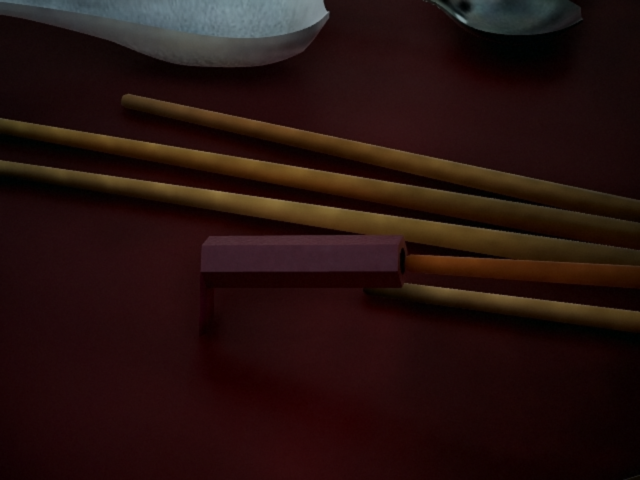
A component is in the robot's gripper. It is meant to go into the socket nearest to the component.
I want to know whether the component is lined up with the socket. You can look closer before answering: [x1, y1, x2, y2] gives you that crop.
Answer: [350, 190, 500, 340]
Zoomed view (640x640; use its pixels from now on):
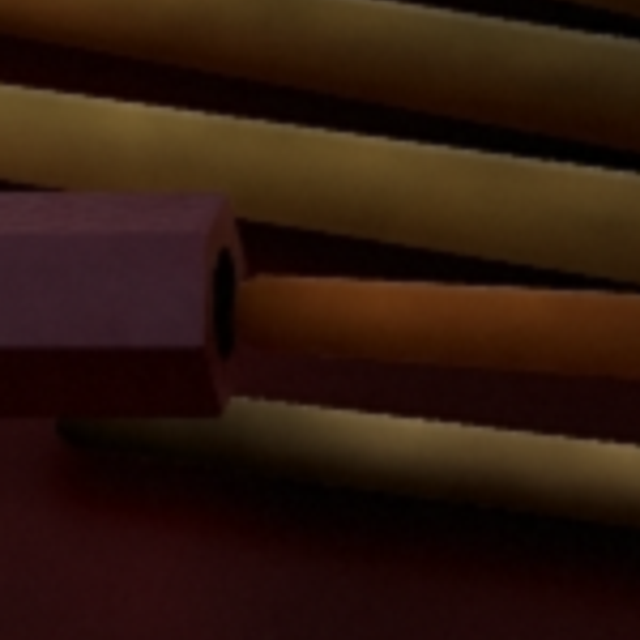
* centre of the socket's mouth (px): x=225, y=304
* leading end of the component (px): x=238, y=312
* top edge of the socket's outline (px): x=224, y=245
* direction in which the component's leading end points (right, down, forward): [-0.96, -0.06, 0.27]
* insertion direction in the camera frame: [-0.97, 0.01, 0.25]
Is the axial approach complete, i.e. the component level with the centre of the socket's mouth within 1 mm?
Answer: yes
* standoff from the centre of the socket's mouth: 0.7 mm
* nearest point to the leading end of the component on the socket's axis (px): x=237, y=304
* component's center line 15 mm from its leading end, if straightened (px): x=508, y=311
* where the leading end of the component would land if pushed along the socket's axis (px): x=226, y=312
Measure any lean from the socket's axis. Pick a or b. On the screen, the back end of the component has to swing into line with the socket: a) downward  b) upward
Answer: b
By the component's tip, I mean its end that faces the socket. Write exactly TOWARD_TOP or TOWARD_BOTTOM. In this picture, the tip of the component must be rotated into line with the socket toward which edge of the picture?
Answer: TOWARD_BOTTOM
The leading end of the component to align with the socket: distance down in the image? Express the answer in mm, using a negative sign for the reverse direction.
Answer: -0.5
